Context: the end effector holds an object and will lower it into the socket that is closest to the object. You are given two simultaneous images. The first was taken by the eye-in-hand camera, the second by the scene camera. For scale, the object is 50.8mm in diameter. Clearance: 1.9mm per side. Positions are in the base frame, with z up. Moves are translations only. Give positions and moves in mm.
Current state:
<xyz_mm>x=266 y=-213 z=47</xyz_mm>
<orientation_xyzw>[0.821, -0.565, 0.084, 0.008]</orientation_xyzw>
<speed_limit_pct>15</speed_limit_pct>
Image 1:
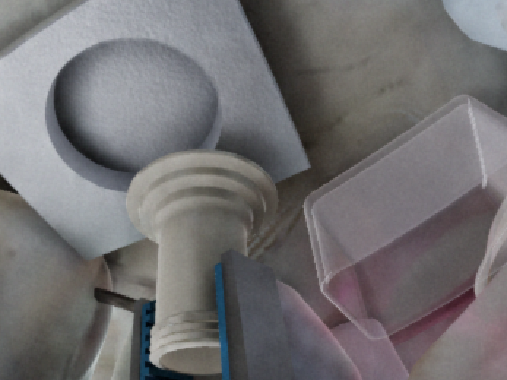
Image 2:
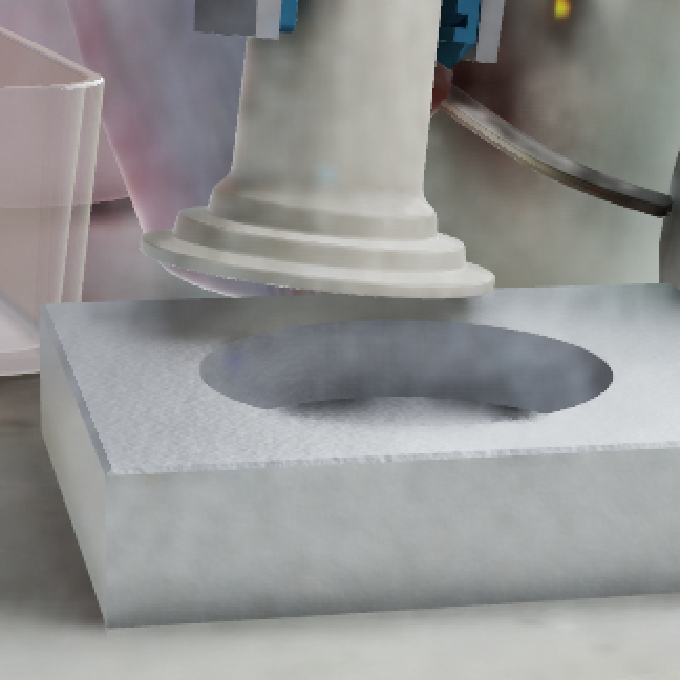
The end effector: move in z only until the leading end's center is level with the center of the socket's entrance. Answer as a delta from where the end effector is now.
x=0 y=0 z=-6
